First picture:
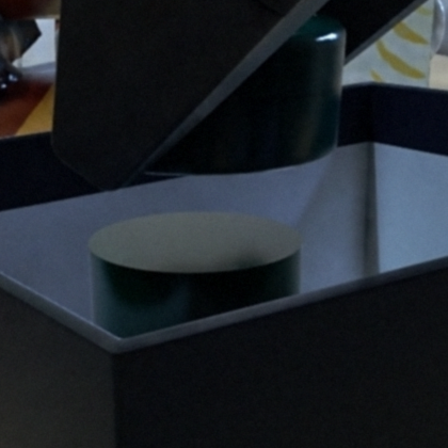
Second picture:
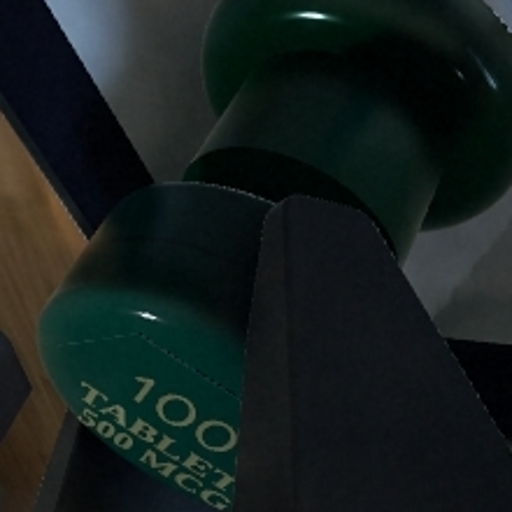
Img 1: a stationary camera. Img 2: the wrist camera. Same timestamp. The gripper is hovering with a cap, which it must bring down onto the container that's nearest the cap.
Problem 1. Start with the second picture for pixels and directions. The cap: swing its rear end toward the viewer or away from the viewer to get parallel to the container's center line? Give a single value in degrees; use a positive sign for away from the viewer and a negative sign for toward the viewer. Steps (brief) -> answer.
If it were straight, the cap would be seen about 60° from end-on
It's seen about 59° from end-on
Its rear end leans 60 - 59 = 1° toward the viewer, so its leading end points away from the viewer
Answer: 1

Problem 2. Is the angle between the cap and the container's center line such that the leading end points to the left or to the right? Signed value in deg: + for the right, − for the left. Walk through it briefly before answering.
Leading end at [251, 296]
10 mm back along its center line: [216, 365]
If it were straight, that would be at [214, 364]
The difference has a component of 1.8 px to the right
At about 8.89 px/mm, that's 1.8 / 8.89 = 0.2 mm
Its rear end leans asin(0.2 / 10) = 1° that way, so its leading end points to the left
Answer: -1

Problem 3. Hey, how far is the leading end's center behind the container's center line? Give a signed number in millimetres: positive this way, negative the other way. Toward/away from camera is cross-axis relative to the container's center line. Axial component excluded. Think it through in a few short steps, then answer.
The second picture: leading end at [251, 296], container at [285, 234]
The first picture: leading end at [196, 147], container at [194, 239]
Let g be the gap along the axis, d the offset away from the second picture's camera, and s the offset to the right in the second picture
s ≈ -0.1 mm
In the second picture it looks 8.5 mm out along the axis: 0.83 g + 0.56 d = 8.5
In the first picture it looks 13.2 mm out along the axis: 0.96 g - 0.28 d - 0.04 s = 13.2
Solving: g = 12.7 mm, d = -3.6 mm
Answer: -3.6

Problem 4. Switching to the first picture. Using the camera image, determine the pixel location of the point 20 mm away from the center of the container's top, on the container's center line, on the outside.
[193, 100]

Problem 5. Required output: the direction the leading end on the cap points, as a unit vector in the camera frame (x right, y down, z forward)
[0.02, 0.94, 0.35]

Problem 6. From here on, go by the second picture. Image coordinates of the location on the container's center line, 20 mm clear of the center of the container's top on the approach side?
[218, 358]

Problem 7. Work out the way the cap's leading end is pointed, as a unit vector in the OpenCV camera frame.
[0.42, -0.61, 0.67]

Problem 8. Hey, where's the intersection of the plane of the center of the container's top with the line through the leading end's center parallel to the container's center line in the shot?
[292, 219]

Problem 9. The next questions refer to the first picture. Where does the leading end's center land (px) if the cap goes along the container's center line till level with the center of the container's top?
[197, 232]

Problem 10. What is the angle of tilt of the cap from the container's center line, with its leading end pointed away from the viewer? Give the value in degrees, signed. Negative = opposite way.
-1
